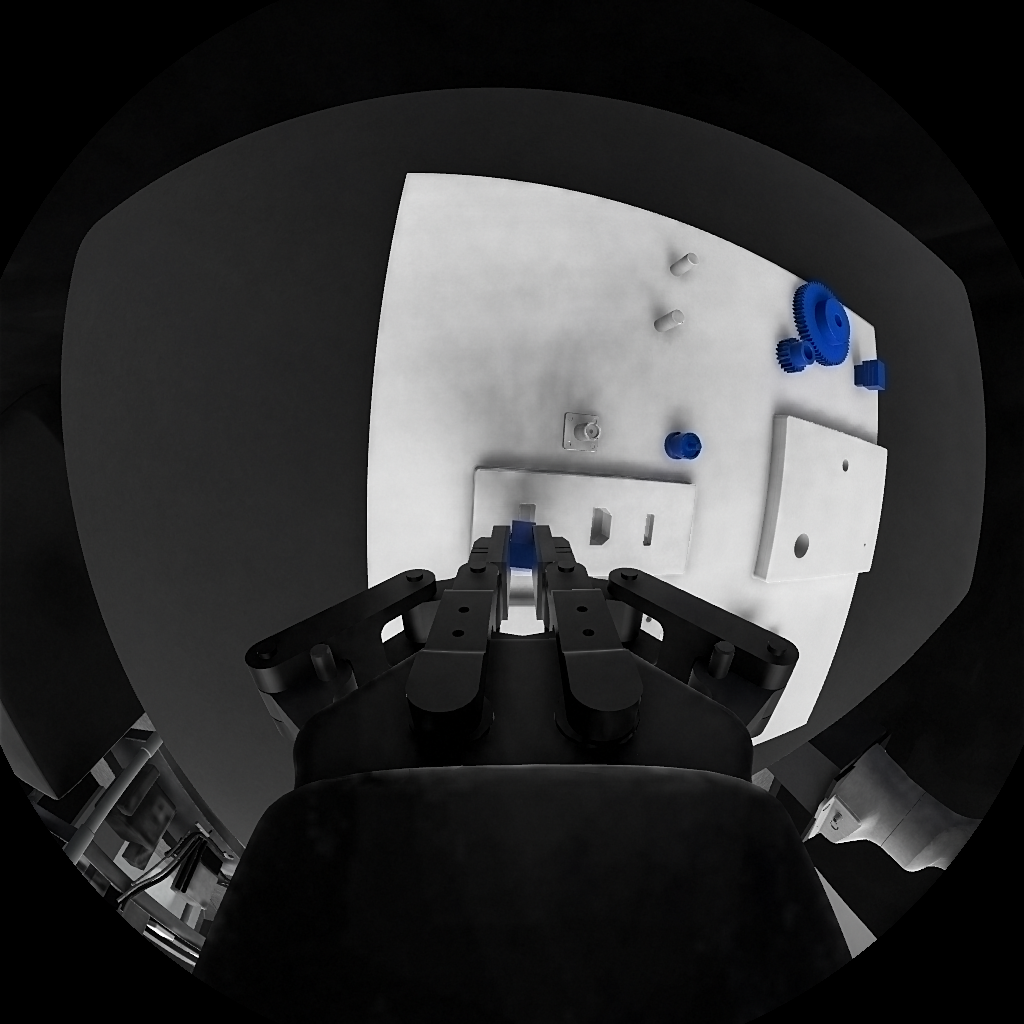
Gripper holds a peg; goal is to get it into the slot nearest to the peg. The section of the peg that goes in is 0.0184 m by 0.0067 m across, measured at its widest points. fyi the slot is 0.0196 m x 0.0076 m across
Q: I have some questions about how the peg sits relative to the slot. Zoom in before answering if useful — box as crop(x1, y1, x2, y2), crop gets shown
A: crop(460, 470, 580, 590)
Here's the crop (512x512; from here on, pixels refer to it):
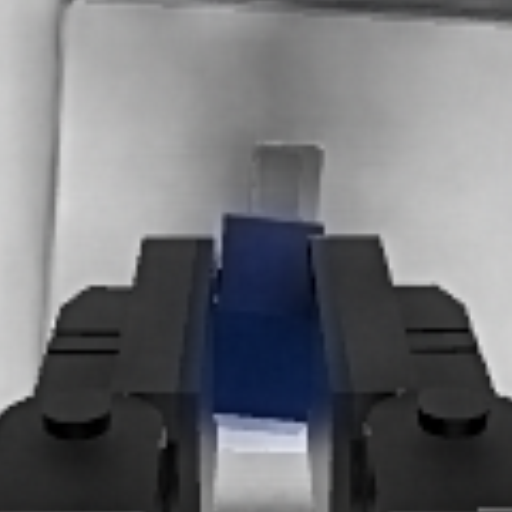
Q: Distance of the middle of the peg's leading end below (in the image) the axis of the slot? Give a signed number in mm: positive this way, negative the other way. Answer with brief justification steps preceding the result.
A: Leading end at (261, 301), slot at (283, 232)
Gap along the axis ≈ 7.2 mm
Pushed straight in, it lands at (249, 285)
Its miss has a component of 51.2 px down in the image
Scale that way ≈ 8.99 px/mm
Offset = 51.2 / 8.99 = 5.7 mm
Answer: 5.7
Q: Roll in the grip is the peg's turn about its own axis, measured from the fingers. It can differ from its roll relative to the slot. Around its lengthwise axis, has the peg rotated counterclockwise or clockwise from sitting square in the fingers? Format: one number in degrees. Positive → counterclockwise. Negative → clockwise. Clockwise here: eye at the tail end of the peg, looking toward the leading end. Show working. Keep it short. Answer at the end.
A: Across its leading end, its midline runs from (229, 297) to (293, 304)
Square in the fingers, that would run from (229, 301) to (293, 300)
So it's rolled about 7° clockwise
Answer: -7
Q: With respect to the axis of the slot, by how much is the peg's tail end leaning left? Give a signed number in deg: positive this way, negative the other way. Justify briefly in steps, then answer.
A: Leading end at (261, 301)
20 mm back along its center line: (262, 350)
If it were straight, that would be at (299, 352)
The difference has a component of 36.7 px left
At about 10.58 px/mm, that's 36.7 / 10.58 = 3.5 mm
Its tail end leans asin(3.5 / 20) = 10° that way, so its leading end points right
Answer: 10
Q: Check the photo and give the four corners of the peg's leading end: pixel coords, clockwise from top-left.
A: (239, 211), (303, 218), (283, 388), (220, 381)
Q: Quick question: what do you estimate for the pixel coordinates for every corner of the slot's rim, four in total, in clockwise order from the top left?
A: (255, 142), (324, 145), (310, 321), (242, 319)
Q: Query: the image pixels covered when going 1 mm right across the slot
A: 9.1
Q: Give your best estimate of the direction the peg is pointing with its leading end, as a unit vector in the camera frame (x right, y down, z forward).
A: [0.02, -0.16, 0.99]
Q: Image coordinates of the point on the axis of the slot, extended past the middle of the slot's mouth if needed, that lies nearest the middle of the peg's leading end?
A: (296, 246)
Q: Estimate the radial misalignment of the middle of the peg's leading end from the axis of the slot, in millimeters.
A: 6.8 mm
